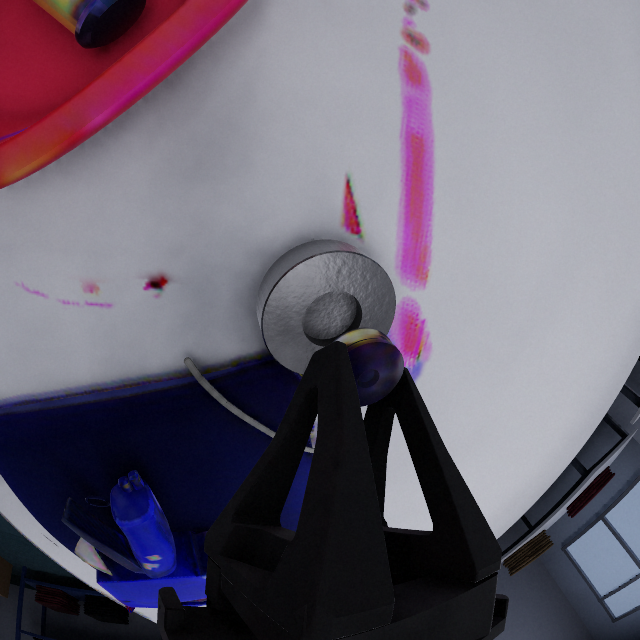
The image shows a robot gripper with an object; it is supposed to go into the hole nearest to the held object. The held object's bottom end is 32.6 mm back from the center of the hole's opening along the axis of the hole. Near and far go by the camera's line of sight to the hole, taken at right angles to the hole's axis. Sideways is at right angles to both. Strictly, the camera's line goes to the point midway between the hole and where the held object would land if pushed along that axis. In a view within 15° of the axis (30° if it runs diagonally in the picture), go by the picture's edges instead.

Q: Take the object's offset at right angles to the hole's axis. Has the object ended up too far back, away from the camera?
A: No
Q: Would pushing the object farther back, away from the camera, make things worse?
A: No
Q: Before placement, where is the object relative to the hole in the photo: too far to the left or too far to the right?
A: It's too far to the left.
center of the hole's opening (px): [333, 320]
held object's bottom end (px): [356, 359]
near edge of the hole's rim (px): [317, 297]
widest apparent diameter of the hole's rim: 63 px
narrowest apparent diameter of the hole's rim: 52 px
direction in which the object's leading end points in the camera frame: [-0.26, -0.47, 0.84]
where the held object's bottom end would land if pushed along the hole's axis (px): [328, 317]
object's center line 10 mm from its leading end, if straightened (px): [367, 376]
